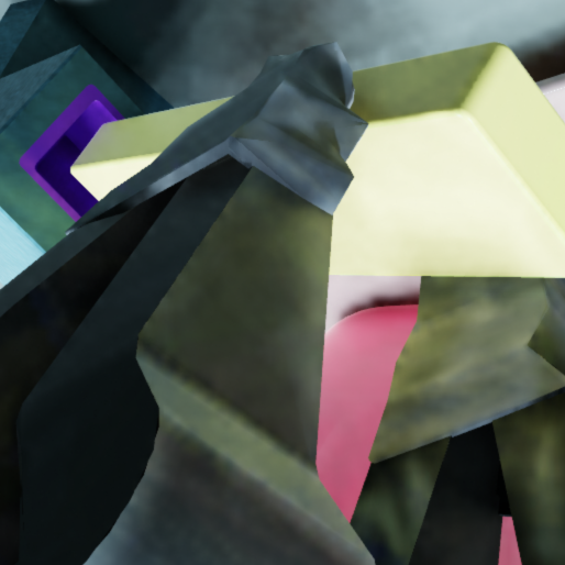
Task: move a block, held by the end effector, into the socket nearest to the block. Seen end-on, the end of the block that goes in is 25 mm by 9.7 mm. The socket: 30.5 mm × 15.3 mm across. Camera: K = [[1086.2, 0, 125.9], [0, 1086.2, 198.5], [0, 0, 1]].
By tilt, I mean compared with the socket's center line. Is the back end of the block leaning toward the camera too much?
No
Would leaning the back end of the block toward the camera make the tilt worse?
No
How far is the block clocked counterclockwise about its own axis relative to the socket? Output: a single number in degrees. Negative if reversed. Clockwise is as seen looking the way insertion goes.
3.3
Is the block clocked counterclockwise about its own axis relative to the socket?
Yes
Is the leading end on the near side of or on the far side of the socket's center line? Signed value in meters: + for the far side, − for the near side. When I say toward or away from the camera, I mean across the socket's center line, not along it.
-0.0001
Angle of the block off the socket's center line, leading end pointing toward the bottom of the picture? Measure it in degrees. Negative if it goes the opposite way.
0.8
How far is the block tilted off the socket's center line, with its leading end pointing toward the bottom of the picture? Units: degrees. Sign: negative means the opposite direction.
0.8
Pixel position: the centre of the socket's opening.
[130, 200]
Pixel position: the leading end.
[136, 199]
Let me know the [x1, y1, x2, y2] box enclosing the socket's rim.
[32, 98, 221, 301]
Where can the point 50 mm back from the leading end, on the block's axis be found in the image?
[368, 178]
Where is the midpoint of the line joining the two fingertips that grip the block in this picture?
[396, 145]
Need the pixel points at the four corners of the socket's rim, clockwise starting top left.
[96, 98], [221, 231], [164, 301], [32, 167]
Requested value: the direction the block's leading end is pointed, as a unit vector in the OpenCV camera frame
[-0.54, 0.05, 0.84]
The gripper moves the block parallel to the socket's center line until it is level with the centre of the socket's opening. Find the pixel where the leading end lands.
[129, 200]
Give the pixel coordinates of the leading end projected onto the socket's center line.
[137, 200]
